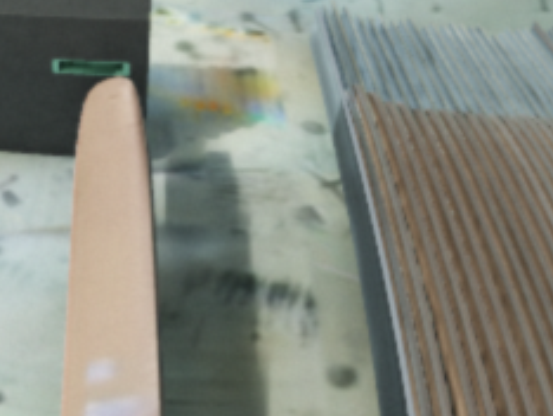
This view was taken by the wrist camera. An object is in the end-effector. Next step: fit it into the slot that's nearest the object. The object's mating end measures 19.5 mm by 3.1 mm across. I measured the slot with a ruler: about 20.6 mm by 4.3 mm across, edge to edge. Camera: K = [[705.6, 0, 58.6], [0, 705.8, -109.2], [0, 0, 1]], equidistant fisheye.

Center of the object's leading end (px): [111, 82]
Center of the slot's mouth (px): [91, 68]
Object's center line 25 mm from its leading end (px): [112, 139]
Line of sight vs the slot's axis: 35.4°
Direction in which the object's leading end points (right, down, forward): [0.05, -0.42, 0.91]
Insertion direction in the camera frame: [0.13, -0.35, 0.93]
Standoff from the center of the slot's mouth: 8 mm
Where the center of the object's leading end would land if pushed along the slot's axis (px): [112, 67]
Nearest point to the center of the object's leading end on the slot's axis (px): [88, 82]
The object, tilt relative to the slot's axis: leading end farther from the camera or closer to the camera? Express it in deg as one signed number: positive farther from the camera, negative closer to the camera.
-3.7
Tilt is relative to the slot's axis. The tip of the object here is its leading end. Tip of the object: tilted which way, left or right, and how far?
5.4° to the left
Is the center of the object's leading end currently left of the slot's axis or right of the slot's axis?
Right
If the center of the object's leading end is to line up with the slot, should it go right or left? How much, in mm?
7 mm left
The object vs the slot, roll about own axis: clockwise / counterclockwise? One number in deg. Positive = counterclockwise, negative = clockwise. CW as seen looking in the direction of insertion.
+21.7
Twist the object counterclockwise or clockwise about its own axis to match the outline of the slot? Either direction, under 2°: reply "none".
Clockwise
